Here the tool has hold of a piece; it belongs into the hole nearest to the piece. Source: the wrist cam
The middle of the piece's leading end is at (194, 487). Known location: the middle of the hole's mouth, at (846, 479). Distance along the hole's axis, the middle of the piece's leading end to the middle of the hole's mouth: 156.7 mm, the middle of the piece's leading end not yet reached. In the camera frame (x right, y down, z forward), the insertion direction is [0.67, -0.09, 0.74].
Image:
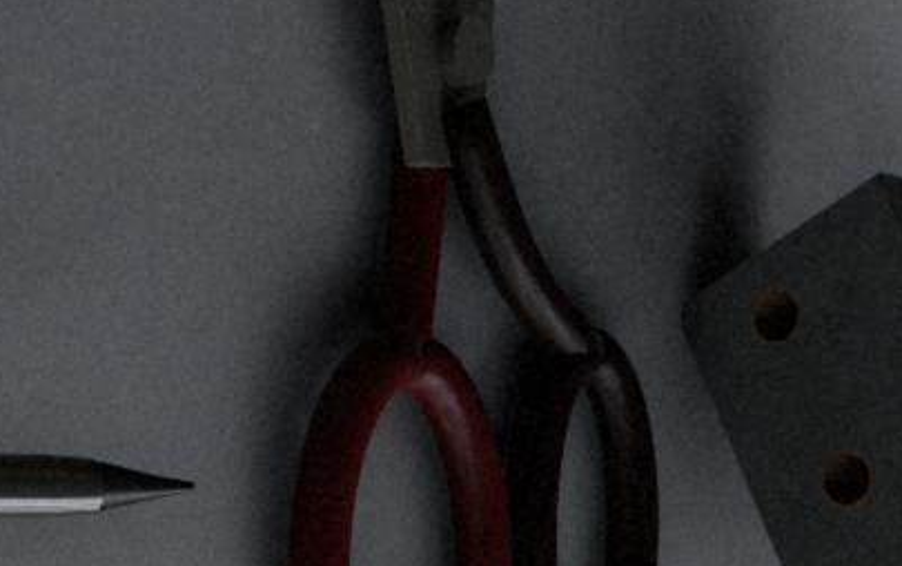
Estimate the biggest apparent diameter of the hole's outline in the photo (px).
51 px
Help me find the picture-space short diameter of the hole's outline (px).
45 px
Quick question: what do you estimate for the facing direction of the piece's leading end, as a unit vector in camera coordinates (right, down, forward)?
[0.83, -0.06, 0.56]
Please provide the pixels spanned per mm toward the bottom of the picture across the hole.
5.6
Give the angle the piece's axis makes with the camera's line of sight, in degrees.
60°
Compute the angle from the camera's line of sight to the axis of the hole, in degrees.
28°
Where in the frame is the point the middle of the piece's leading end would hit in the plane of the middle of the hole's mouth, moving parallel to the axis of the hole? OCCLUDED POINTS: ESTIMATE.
(829, 480)
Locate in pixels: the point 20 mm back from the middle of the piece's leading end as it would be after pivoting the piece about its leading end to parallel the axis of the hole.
(66, 488)
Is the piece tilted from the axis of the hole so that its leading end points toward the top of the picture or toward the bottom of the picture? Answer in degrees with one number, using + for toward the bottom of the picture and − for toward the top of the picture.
1
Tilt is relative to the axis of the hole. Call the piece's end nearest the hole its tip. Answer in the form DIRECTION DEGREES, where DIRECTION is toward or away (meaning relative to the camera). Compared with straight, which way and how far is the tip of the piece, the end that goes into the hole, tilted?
toward 13
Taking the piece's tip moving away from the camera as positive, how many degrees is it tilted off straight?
-13°
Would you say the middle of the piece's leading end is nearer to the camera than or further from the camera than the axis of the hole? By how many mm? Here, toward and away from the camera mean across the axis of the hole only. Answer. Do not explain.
Further, 3.4 mm
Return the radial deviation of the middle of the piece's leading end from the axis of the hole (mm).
3.4 mm
